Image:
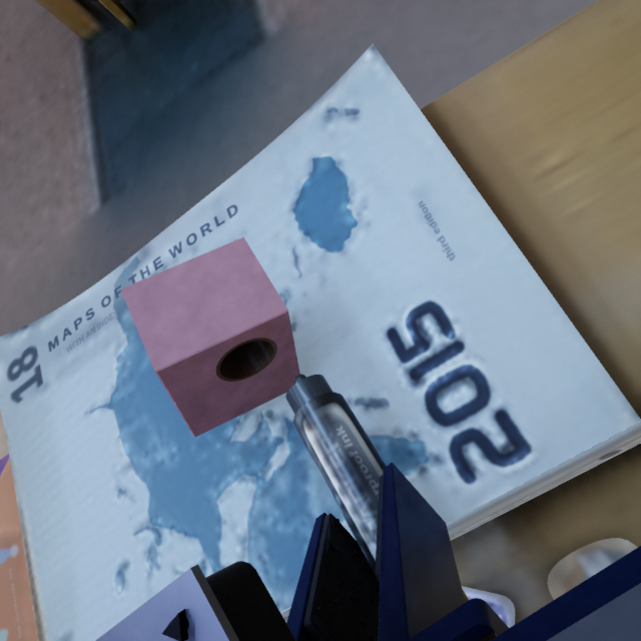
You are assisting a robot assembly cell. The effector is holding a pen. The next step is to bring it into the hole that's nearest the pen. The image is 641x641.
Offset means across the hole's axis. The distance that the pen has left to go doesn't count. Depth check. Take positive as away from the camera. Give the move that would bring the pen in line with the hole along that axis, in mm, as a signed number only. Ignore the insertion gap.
-4.5

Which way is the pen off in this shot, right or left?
It's off to the right.

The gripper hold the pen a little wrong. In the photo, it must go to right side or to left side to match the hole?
Left side

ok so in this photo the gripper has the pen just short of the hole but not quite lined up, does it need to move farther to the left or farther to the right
farther to the left

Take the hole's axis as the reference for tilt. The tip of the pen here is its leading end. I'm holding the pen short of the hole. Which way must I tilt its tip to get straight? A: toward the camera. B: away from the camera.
B
